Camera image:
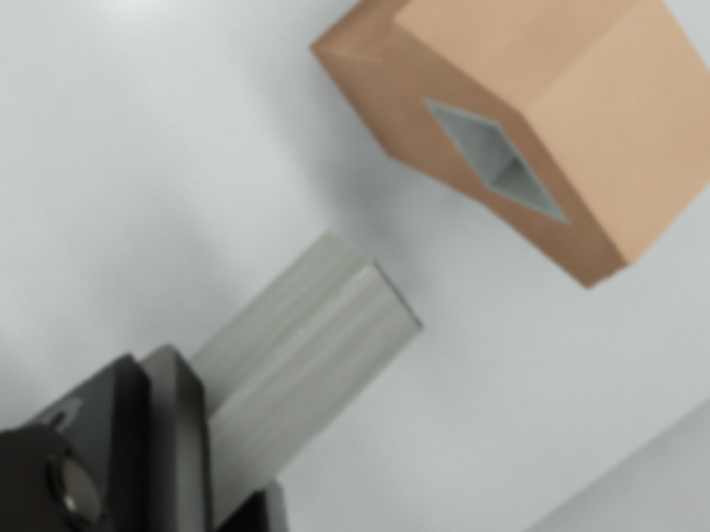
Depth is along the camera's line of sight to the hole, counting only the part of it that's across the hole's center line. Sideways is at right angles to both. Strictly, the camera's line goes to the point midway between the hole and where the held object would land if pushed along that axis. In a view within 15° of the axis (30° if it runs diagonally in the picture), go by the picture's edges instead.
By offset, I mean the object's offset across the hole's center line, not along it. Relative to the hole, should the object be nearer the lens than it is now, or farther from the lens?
Farther

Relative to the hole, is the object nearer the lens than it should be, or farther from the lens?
Nearer

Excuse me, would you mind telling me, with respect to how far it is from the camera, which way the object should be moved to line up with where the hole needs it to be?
Farther from the camera
